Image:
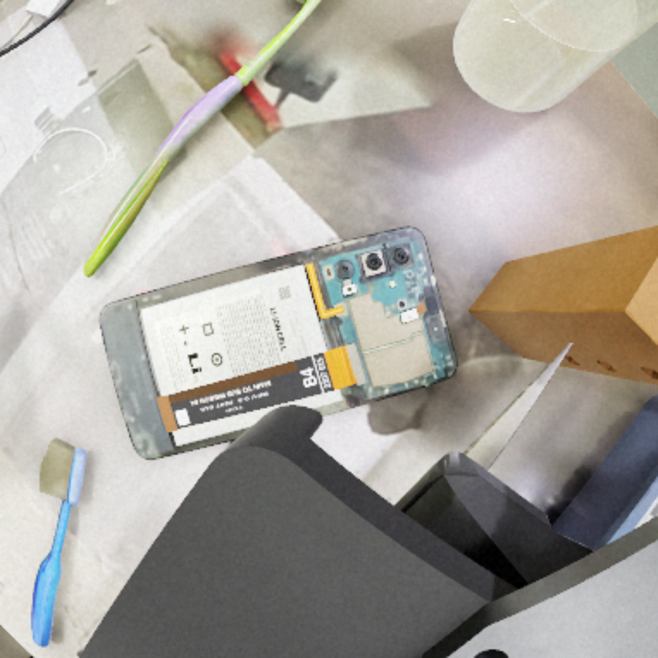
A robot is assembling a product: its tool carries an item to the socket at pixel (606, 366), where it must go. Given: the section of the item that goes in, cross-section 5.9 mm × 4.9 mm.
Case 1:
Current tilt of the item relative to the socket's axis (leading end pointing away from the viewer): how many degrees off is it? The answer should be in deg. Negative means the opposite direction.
0

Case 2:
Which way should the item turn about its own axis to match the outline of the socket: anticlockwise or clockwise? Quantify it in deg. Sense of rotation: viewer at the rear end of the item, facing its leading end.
Hard to tell from this view: somewhere between 33 degrees clockwise and 12 degrees anticlockwise. A closer look or another angle would help.

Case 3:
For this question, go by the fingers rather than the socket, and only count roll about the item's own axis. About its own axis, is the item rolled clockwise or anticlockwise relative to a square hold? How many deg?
Hard to tell from this view: somewhere between 20 degrees clockwise and 25 degrees anticlockwise. A closer look or another angle would help.

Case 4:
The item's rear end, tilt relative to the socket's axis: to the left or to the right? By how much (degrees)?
left, 3 degrees

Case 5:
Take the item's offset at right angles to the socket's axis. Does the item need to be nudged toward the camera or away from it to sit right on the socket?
Away from it
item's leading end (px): (571, 342)
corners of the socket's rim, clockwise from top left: (595, 360), (606, 362), (618, 372), (606, 370)
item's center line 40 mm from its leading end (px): (493, 440)
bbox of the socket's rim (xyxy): [595, 360, 618, 372]
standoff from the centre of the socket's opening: 3 mm
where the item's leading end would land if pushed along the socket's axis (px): (576, 335)
